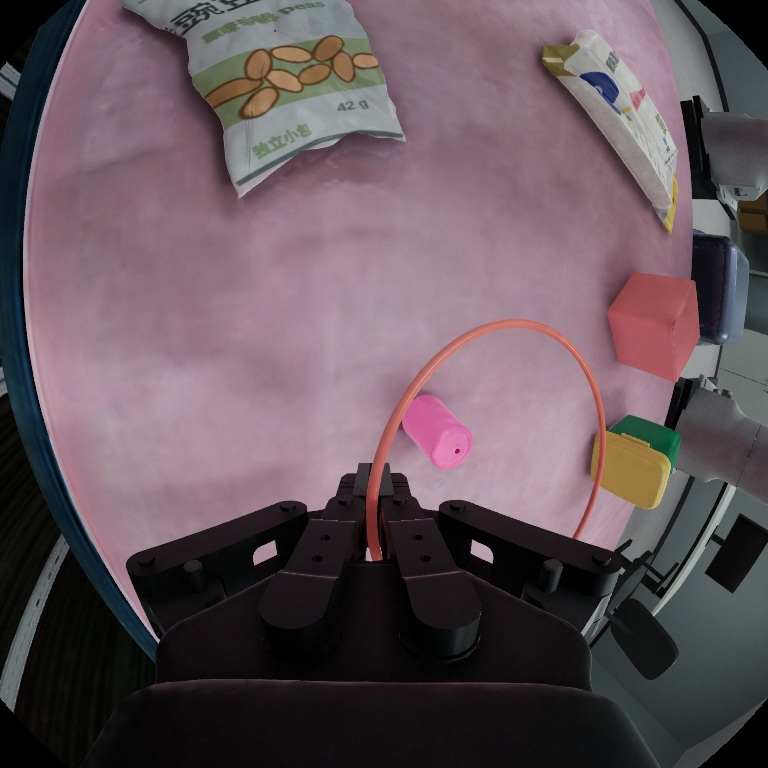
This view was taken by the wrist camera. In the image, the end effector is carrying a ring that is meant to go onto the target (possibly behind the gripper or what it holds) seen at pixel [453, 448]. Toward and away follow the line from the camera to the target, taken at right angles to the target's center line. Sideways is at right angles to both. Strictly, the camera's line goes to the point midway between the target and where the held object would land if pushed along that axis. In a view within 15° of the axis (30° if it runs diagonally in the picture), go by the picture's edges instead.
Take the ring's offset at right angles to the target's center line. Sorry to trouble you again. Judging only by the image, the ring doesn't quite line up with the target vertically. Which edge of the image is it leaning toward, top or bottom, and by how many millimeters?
Top, 7.4 mm

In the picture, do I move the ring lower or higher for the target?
Move it lower in the picture.

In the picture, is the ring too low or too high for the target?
It's too high in the picture.

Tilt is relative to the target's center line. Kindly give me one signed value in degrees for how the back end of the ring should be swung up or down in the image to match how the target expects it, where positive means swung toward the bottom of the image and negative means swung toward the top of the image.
+13°
